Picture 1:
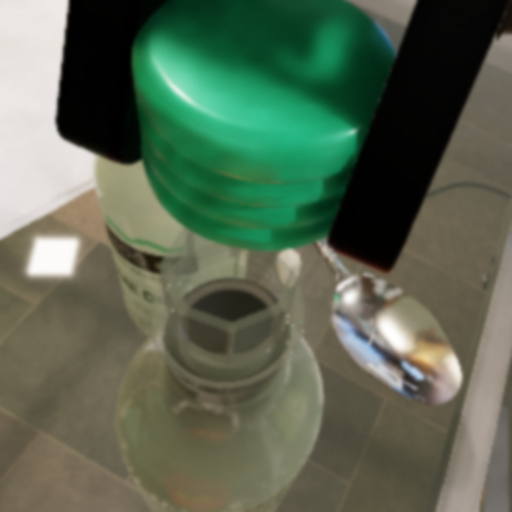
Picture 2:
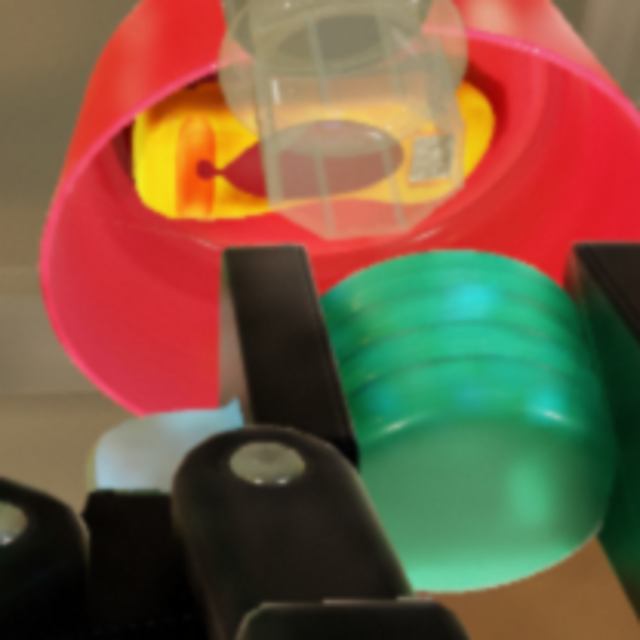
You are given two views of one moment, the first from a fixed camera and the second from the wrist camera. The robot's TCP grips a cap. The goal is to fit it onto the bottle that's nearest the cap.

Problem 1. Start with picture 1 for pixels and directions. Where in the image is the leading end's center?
(262, 159)

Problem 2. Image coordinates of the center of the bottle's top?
(233, 265)

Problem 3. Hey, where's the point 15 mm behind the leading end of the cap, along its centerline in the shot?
(274, 60)

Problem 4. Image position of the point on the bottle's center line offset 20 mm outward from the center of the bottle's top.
(238, 185)

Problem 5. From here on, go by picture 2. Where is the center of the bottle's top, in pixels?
(365, 169)

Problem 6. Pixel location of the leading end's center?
(430, 347)

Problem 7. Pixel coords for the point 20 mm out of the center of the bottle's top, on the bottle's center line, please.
(399, 328)

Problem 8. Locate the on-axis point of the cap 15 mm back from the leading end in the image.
(463, 489)

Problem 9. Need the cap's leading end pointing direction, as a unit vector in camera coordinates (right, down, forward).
[-0.03, -0.64, 0.77]

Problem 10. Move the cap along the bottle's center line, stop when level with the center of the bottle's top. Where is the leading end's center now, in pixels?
(386, 153)

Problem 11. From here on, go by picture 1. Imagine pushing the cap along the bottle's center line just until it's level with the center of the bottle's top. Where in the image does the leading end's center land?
(250, 260)

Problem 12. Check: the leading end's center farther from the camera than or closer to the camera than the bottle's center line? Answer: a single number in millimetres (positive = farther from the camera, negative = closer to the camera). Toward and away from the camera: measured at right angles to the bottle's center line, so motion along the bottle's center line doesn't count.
1.1
